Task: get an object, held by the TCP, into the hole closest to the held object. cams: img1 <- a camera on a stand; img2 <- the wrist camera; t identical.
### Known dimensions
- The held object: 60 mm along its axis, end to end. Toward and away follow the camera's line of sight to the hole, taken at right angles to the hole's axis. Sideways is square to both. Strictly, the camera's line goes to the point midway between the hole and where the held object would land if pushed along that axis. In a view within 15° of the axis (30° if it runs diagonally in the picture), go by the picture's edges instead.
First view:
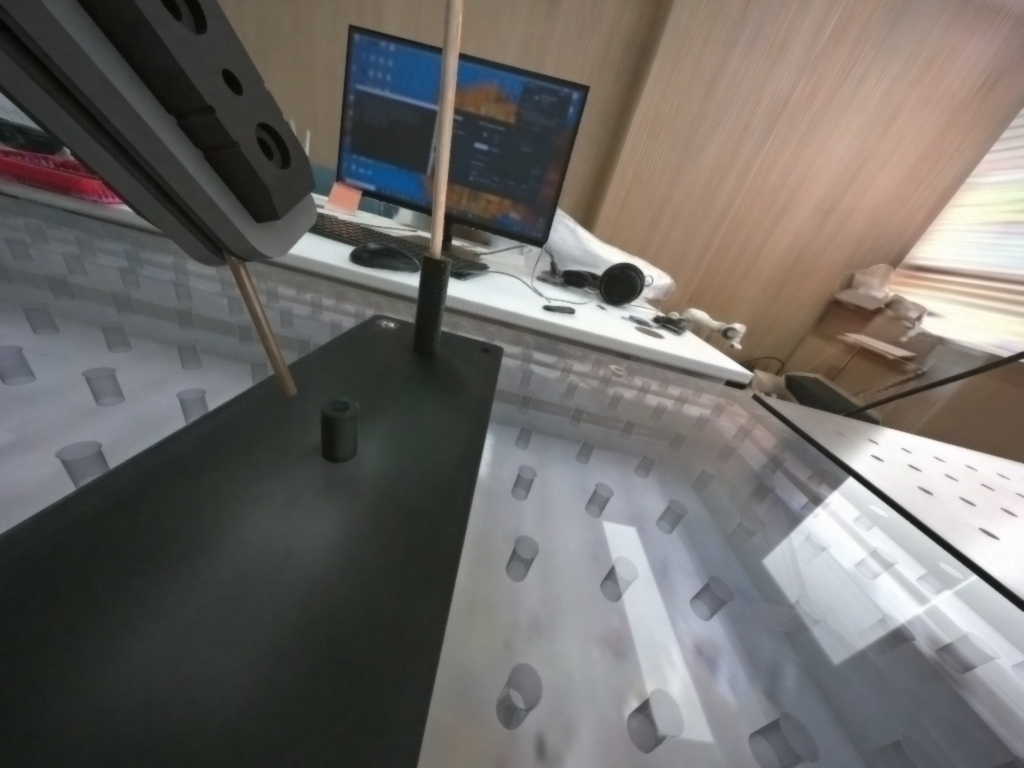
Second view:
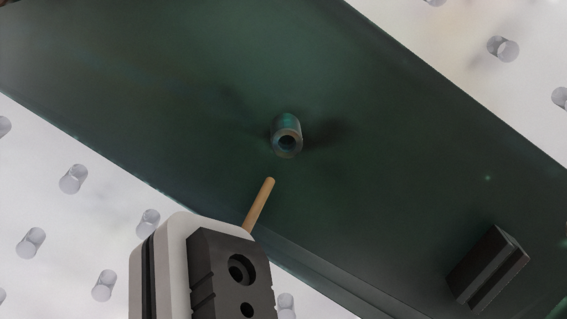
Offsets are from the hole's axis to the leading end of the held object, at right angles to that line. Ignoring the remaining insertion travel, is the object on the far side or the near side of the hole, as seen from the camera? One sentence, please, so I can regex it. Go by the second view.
It is on the far side.
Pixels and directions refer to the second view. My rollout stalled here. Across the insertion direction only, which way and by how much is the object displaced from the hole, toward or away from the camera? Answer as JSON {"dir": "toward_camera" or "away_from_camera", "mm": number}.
{"dir": "away_from_camera", "mm": 8.8}
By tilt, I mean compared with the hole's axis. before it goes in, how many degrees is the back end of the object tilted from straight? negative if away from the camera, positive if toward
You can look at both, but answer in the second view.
-14°
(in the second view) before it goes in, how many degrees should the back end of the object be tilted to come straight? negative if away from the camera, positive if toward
+14°
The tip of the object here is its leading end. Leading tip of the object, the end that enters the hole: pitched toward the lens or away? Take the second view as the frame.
Toward the lens
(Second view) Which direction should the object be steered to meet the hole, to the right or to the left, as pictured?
It should be steered to the right.
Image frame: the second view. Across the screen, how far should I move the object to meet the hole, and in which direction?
4.6 mm to the right
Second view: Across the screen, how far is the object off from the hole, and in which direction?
4.6 mm to the left
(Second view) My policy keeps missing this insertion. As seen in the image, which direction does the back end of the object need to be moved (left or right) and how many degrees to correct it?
Right, 18 degrees
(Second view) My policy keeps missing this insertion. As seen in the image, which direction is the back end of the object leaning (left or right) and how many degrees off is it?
Left, 18 degrees
